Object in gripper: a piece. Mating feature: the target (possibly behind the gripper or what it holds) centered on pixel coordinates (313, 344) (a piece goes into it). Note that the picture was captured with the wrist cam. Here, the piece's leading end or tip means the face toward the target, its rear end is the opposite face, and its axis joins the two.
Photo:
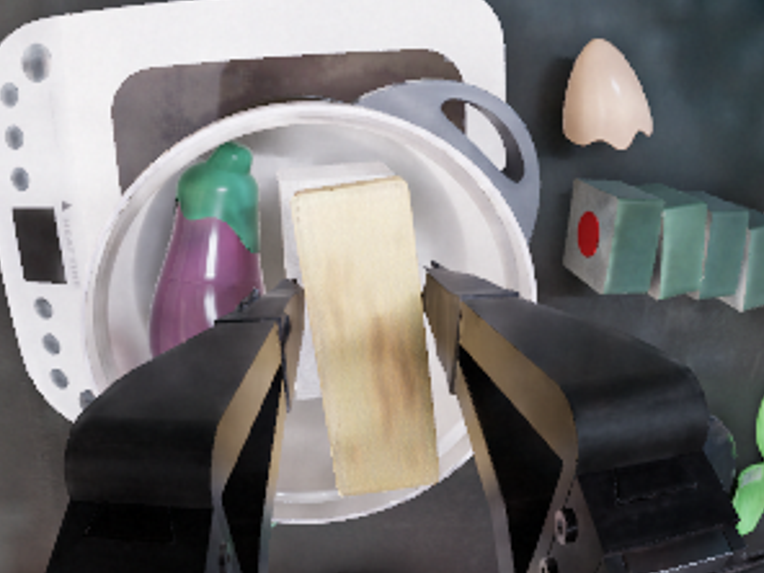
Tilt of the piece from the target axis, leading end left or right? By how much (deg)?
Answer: 3.9° right

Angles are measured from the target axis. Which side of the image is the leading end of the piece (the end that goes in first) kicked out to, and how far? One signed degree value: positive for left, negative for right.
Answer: -3.9°

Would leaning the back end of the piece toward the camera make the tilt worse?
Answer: Yes
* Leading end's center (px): (369, 338)
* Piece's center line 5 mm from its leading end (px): (370, 346)
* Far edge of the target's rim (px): (357, 511)
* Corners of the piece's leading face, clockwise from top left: (291, 190), (402, 174), (435, 463), (338, 477)
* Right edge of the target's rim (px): (531, 288)
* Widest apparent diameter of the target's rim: 444 px
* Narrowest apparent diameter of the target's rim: 402 px
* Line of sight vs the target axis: 26.4°
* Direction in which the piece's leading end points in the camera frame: [0.04, -0.15, 0.99]
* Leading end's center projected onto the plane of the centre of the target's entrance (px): (366, 329)
